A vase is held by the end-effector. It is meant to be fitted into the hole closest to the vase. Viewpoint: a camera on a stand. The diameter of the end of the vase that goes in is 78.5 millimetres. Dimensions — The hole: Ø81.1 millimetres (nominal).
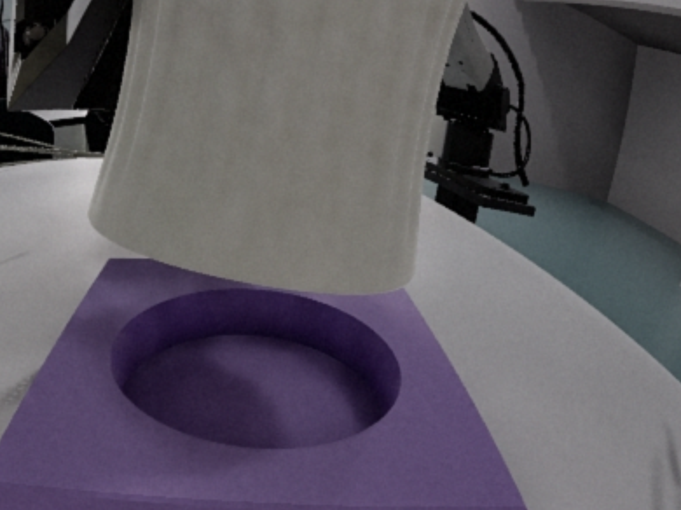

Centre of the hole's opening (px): [257, 349]
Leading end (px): [253, 229]
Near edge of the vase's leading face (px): [247, 286]
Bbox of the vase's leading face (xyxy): [87, 192, 411, 297]
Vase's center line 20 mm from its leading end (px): [268, 149]
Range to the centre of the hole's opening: 13.7 cm
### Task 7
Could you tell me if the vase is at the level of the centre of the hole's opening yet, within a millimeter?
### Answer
No
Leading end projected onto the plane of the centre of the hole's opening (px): [245, 351]
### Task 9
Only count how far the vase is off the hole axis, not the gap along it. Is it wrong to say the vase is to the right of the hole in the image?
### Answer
Yes
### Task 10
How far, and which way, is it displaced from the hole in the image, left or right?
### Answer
3.3 mm left
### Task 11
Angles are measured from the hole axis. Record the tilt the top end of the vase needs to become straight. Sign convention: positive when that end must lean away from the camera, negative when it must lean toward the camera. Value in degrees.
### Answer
-3°
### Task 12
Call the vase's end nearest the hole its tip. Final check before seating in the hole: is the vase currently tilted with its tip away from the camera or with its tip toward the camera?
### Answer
It is tilted with its tip 3° toward the camera.
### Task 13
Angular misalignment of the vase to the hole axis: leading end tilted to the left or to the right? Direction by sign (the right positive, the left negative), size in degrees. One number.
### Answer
-6
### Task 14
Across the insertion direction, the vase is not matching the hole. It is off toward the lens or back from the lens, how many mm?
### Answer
Toward the lens, 2.1 mm.
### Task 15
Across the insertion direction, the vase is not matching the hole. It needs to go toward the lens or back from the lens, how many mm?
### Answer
Back from the lens, 2.1 mm.
